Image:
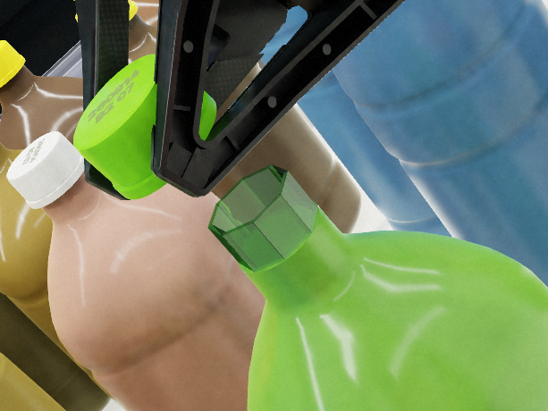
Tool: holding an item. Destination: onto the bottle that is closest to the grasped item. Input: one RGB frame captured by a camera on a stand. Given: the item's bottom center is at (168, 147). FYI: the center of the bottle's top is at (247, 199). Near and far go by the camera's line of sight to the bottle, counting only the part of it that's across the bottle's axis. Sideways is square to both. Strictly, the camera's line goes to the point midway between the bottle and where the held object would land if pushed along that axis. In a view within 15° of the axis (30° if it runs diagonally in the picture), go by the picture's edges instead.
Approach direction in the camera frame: [0.57, 0.69, 0.45]

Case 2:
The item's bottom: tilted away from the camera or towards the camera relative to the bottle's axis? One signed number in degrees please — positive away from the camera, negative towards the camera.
+1

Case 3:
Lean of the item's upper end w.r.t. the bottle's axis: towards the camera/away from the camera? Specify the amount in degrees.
1° towards
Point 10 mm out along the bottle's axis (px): (224, 172)
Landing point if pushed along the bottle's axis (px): (231, 220)

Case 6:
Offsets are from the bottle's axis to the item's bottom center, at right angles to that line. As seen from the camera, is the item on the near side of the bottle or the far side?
near

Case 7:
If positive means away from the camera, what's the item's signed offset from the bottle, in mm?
-3.6 mm
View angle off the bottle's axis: 65°
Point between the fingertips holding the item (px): (142, 178)

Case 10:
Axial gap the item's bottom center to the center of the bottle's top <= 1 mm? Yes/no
No
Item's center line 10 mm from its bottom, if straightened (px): (142, 117)
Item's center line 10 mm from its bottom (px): (139, 121)

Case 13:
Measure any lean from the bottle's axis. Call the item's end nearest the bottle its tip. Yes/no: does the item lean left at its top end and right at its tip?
yes

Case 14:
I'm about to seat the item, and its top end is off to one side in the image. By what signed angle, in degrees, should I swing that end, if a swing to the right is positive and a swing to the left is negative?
7°
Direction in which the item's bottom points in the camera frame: [0.65, 0.60, 0.47]
